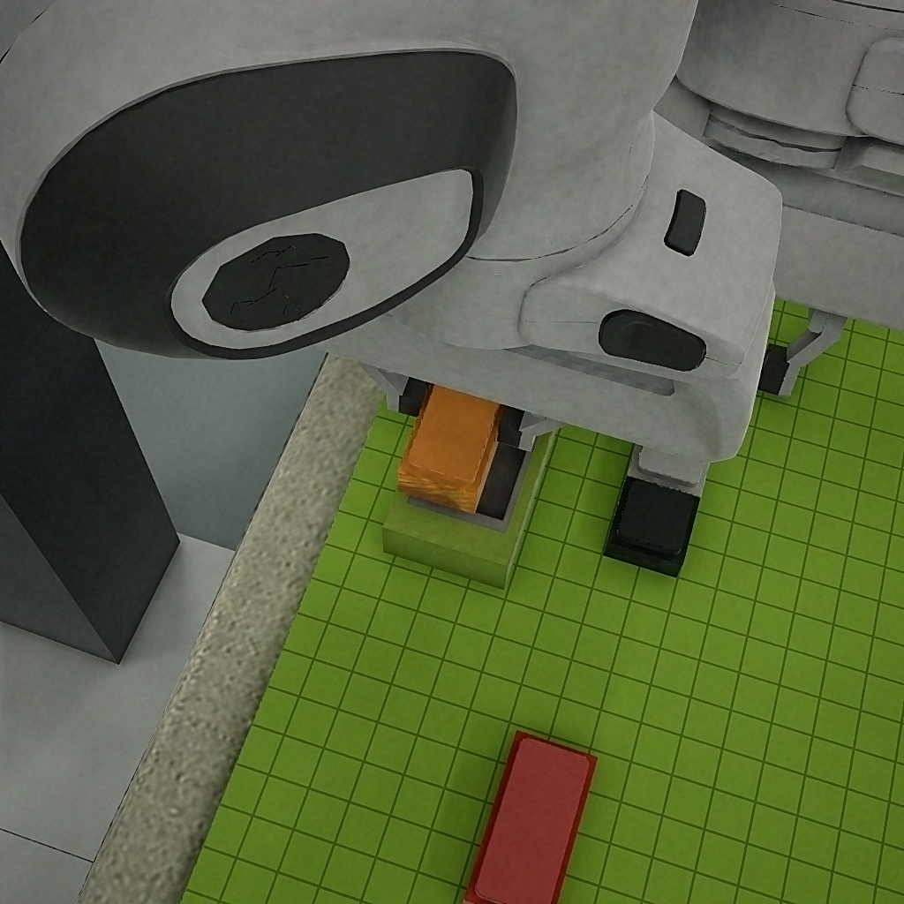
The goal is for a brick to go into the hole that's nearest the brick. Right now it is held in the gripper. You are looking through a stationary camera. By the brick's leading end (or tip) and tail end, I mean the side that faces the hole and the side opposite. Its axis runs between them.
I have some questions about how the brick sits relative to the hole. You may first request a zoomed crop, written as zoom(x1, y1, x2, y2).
zoom(320, 290, 620, 590)
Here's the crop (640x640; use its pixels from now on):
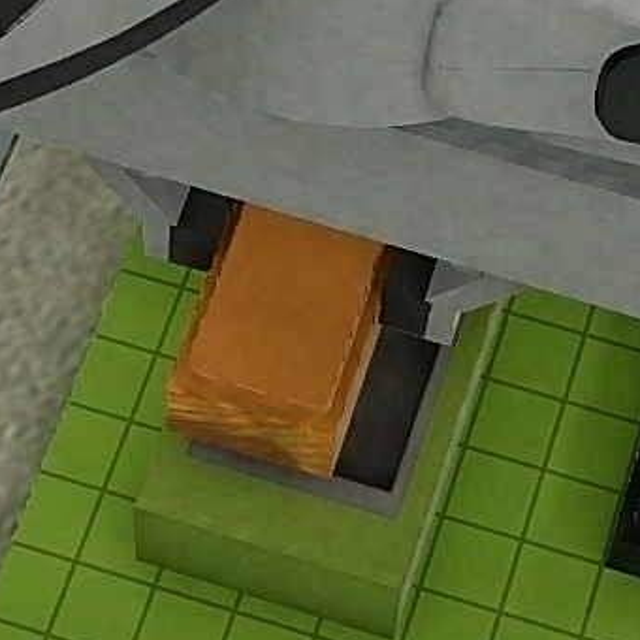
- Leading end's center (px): (299, 308)
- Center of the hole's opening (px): (353, 313)
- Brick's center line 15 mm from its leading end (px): (302, 272)
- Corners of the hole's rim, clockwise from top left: (317, 144), (491, 195), (390, 493), (207, 436)
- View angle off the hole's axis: 28°
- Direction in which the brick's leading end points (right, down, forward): [-0.02, 0.43, 0.90]
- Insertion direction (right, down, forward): [-0.03, 0.46, 0.89]
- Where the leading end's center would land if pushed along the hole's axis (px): (298, 327)
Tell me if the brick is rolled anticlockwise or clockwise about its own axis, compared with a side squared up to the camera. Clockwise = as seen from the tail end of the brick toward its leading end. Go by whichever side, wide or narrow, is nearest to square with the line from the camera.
Clockwise
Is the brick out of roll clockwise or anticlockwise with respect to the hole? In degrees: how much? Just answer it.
1° anticlockwise
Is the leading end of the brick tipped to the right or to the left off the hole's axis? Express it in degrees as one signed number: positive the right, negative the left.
0
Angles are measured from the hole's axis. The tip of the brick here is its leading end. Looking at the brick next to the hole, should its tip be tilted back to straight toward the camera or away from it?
Its tip should be tilted back toward the camera.
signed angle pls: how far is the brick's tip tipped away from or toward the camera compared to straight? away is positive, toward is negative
+2°
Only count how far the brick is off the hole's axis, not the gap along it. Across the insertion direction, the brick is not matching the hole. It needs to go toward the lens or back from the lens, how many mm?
Back from the lens, 4.1 mm.
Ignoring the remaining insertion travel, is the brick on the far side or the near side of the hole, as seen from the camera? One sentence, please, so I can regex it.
It is on the near side.
